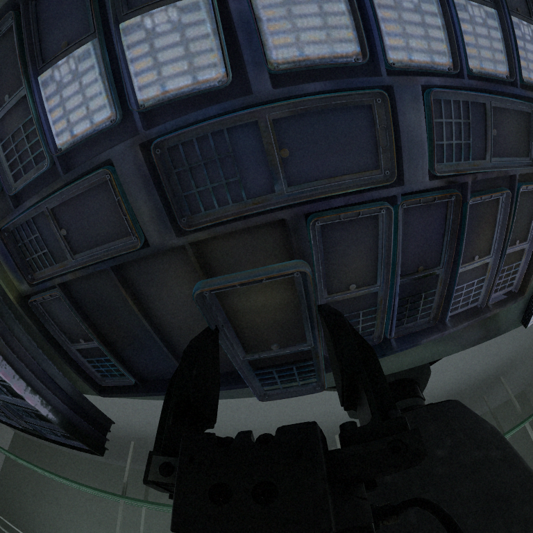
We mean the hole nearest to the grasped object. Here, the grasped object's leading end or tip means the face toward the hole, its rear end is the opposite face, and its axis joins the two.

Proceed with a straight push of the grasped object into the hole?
No. Swing the grasped object's rear end 5° to the near side, pivoting on its leading end. Shift the grasped object 4 mm left and 3 mm to the far side. Then guide it straight in.

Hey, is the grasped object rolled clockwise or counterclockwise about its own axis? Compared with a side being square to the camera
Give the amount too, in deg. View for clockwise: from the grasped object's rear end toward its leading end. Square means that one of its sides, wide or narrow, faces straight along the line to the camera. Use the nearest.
Counterclockwise, 8°
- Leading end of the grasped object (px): [276, 347]
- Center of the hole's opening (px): [267, 316]
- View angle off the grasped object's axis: 56°
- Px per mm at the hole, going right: 1.4
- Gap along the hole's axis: 32 mm
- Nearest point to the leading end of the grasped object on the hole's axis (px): [270, 351]
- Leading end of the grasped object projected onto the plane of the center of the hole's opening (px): [272, 312]
